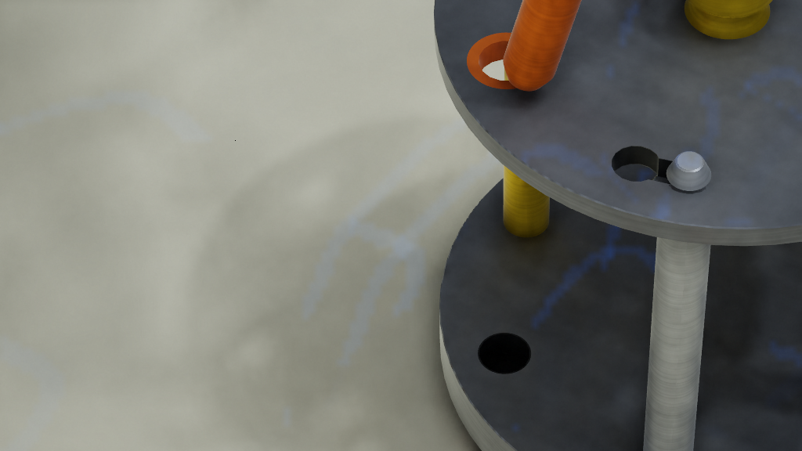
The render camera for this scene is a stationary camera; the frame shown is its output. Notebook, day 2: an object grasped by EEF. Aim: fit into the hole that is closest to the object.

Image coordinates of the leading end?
(525, 76)
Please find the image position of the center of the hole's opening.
(506, 60)
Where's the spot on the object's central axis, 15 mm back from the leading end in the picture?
(541, 31)
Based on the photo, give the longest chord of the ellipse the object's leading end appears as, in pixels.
44
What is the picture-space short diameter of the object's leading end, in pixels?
32
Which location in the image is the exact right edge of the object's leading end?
(546, 80)
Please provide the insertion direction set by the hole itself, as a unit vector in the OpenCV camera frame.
[0.02, 0.67, 0.75]
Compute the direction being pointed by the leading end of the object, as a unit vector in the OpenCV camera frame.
[-0.20, 0.62, 0.76]
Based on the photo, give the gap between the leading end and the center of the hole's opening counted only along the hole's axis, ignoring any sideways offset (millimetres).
4.5
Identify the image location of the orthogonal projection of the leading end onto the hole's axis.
(506, 46)
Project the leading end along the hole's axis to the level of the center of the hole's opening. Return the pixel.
(525, 90)
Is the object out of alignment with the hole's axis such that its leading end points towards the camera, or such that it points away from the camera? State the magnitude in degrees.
2.1 degrees away
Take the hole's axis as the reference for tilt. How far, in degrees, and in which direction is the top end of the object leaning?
12.6° to the right
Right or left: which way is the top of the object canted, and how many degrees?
Right, 12.6 degrees
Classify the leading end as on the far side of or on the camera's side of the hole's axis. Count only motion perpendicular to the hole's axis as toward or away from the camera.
camera's side
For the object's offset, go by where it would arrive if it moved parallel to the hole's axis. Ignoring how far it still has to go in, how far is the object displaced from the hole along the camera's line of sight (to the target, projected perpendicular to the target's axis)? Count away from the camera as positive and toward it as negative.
-9.4 mm
